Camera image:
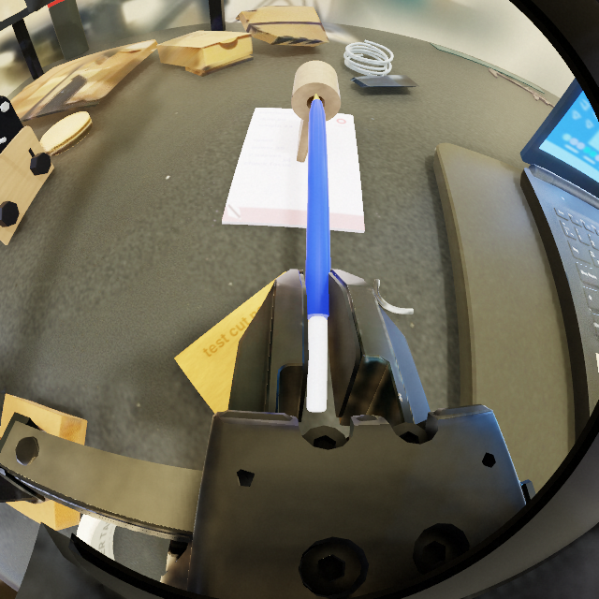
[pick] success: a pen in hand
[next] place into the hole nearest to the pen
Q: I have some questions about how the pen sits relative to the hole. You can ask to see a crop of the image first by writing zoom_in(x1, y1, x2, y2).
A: zoom_in(250, 40, 350, 140)
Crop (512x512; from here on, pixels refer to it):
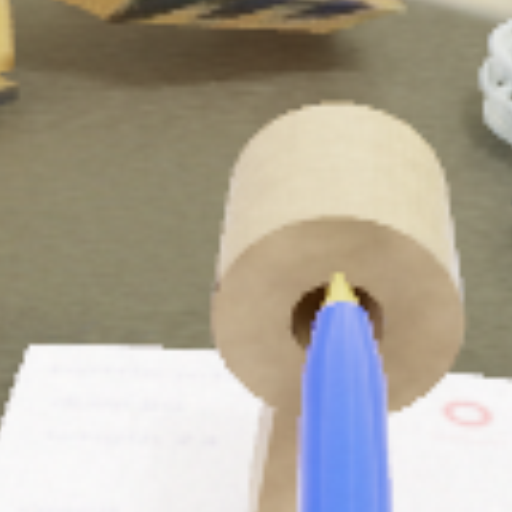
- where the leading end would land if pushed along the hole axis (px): [338, 274]
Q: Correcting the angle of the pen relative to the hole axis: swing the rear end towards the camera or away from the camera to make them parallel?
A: towards
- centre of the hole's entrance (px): [337, 323]
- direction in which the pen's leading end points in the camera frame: [0.03, -0.94, 0.34]
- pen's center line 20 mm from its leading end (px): [340, 369]
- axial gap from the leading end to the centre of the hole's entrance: 0.3 mm
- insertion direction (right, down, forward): [0.04, -0.90, 0.44]
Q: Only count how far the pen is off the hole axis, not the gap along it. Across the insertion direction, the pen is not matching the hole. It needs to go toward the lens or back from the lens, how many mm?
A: Back from the lens, 6.7 mm.
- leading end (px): [338, 275]
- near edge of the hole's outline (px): [338, 282]
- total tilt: 6°
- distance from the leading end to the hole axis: 6.7 mm
